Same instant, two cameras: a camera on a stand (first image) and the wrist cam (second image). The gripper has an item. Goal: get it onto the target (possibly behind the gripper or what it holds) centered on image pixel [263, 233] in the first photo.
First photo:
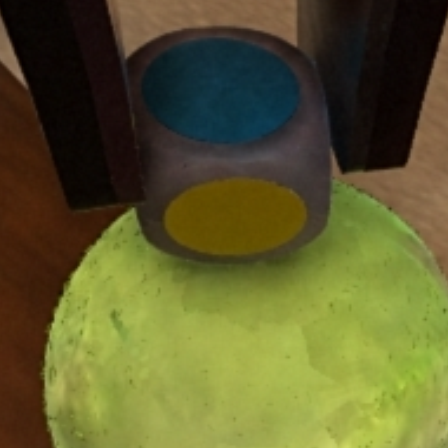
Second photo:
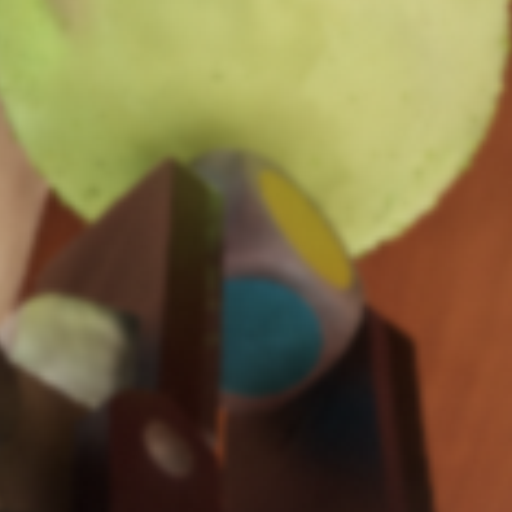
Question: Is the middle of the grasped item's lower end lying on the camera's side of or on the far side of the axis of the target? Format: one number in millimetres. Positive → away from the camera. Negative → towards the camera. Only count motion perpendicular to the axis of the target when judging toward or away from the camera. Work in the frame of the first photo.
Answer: 2.7
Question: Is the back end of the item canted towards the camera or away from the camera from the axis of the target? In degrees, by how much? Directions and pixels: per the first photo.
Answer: Towards, 7.7°
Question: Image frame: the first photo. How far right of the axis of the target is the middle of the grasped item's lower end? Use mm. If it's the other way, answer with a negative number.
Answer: -3.8
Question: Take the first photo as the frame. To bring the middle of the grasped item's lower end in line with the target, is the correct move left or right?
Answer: Right
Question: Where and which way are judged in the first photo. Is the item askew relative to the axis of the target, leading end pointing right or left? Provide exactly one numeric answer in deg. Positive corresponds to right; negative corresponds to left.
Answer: -0.8
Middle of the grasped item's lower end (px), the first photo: (231, 200)
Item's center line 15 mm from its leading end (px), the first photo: (228, 114)
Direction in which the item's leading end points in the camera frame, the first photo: [-0.10, 0.49, 0.86]
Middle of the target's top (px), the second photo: (230, 176)
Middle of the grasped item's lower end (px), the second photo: (230, 228)
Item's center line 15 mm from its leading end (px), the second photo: (236, 311)
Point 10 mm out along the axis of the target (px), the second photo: (225, 235)
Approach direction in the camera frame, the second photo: [0.12, -0.57, 0.81]
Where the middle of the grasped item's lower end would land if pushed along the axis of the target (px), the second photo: (231, 210)
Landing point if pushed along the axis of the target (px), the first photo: (232, 218)
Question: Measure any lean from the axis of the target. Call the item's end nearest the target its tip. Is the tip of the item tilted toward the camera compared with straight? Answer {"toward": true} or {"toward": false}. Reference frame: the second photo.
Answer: {"toward": false}
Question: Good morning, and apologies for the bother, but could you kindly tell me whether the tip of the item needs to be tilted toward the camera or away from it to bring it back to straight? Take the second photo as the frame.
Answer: Toward
